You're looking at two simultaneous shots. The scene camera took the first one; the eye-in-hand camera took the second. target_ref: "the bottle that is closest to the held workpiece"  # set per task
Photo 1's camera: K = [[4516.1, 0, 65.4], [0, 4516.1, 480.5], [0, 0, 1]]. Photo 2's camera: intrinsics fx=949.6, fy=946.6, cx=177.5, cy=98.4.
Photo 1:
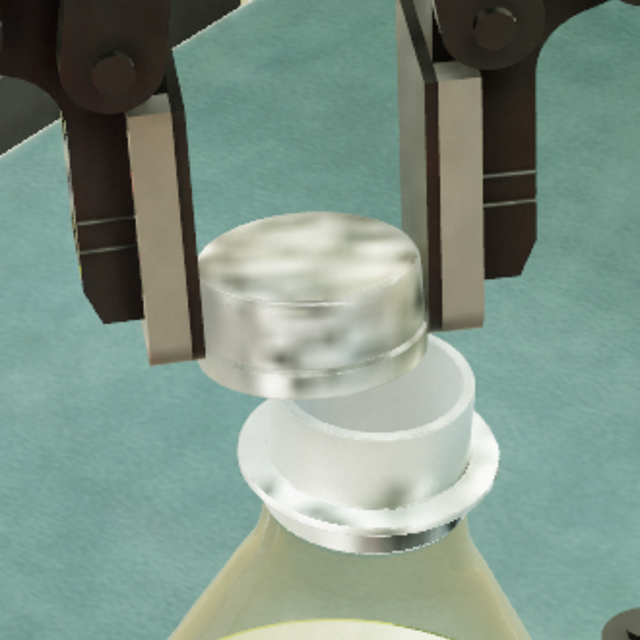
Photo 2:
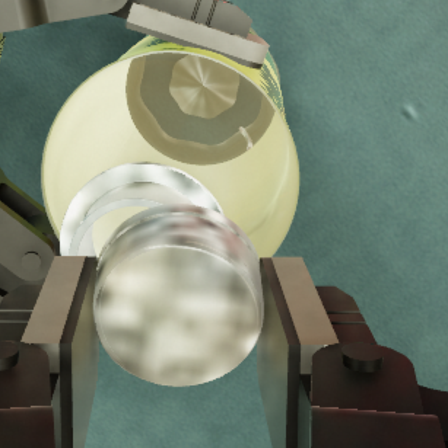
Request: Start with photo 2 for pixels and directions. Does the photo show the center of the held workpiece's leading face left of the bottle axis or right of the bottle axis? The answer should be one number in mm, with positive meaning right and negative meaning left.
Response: +7

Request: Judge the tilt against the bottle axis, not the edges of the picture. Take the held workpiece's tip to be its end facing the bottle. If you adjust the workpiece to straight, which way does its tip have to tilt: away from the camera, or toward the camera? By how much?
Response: Away from the camera, 9 degrees
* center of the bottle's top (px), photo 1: (372, 377)
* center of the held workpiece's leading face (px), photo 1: (312, 348)
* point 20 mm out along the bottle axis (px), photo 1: (379, 240)
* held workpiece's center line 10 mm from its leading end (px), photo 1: (307, 273)
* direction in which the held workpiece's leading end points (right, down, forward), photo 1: [0.08, 0.88, 0.46]
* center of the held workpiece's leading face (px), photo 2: (178, 277)
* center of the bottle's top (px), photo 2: (137, 266)
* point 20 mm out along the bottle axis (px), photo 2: (122, 311)
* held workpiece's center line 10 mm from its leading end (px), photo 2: (178, 309)
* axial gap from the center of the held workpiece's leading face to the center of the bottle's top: 5 mm
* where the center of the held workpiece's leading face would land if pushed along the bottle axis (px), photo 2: (180, 267)
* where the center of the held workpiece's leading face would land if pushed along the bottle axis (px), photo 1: (311, 381)
